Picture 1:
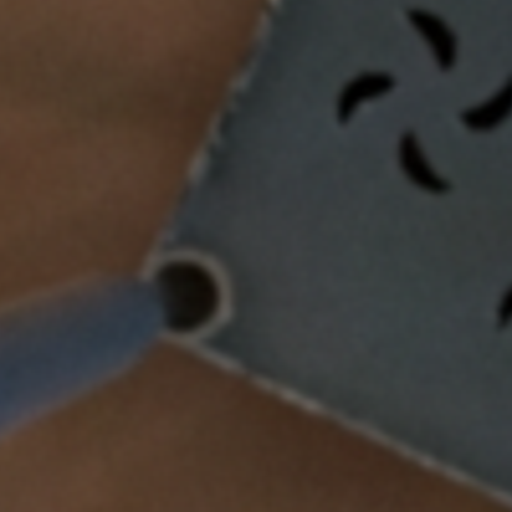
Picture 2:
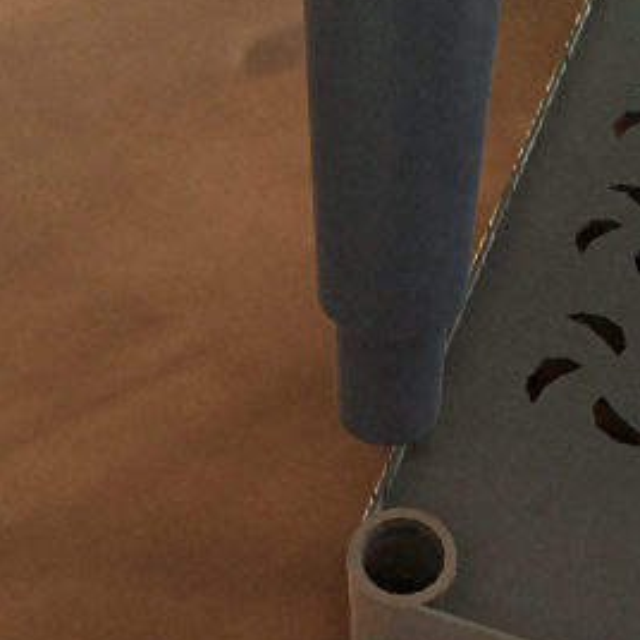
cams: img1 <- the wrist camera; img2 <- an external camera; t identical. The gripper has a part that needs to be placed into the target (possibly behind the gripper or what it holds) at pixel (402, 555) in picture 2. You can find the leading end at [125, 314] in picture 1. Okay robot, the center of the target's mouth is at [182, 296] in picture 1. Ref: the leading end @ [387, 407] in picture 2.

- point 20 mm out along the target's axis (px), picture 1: [156, 320]
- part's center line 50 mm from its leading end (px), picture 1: [51, 347]
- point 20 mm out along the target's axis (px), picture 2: [405, 484]
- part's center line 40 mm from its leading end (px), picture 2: [398, 86]
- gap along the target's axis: 3.23 cm
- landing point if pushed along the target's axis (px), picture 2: [385, 536]
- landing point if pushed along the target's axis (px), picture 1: [170, 277]
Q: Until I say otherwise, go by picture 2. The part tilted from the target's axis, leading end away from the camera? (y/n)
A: no
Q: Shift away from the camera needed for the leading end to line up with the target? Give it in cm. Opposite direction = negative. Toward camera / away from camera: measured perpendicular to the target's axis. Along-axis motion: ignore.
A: -0.31
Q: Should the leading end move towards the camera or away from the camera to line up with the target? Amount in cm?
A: towards, 0.31 cm
